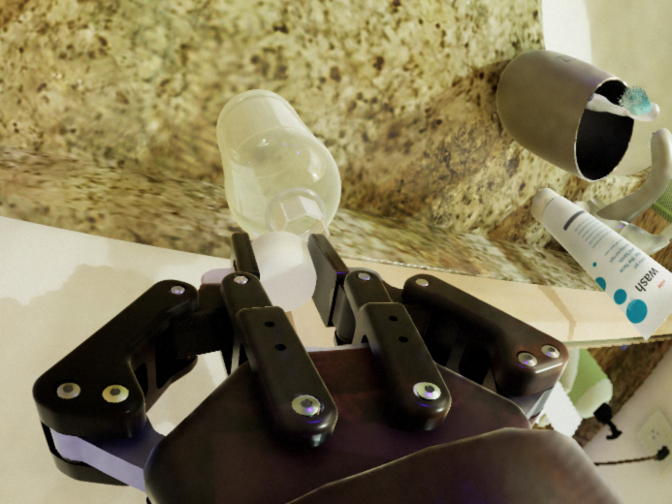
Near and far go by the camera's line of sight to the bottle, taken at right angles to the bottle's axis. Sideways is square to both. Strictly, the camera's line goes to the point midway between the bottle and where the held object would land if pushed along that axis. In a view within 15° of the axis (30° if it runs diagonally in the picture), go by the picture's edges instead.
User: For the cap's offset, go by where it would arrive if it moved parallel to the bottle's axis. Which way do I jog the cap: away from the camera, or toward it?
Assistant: toward
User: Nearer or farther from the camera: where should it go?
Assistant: nearer
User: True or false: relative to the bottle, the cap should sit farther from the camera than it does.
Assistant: False
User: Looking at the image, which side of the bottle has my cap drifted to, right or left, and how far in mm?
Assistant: Left, 14.1 mm
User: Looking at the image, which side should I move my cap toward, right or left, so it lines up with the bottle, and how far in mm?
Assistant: Right, 14.1 mm
